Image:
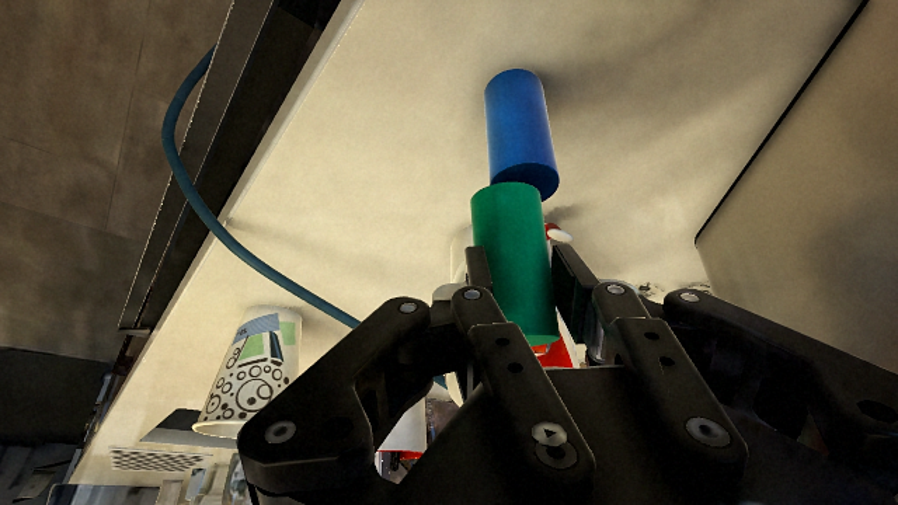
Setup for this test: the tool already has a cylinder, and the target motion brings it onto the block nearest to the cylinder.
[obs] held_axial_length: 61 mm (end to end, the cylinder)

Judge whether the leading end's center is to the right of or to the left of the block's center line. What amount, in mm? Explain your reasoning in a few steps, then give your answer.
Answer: Leading end at (504,198), block at (524,186)
Gap along the axis ≈ 5.5 mm
Pushed straight on, it lands at (503,188)
Its miss has a component of 20.7 px to the left
Scale that way ≈ 2.35 px/mm
Offset = 20.7 / 2.35 = 8.8 mm
So: 8.8 mm left
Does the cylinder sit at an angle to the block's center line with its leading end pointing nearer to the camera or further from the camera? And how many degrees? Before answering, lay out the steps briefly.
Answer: Leading end at (504,198)
50 mm back along its center line: (517,314)
If it were straight, that would be at (514,306)
The difference has a component of 10.6 px further from the camera
At about 1.09 px/mm, that's 10.6 / 1.09 = 9.7 mm
Its tail end leans asin(9.7 / 50) = 11° that way, so its leading end points nearer to the camera
So: 11° nearer
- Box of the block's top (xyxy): [490, 162, 559, 207]
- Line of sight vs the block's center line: 50°
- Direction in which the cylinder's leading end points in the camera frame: [-0.05, -0.93, 0.35]
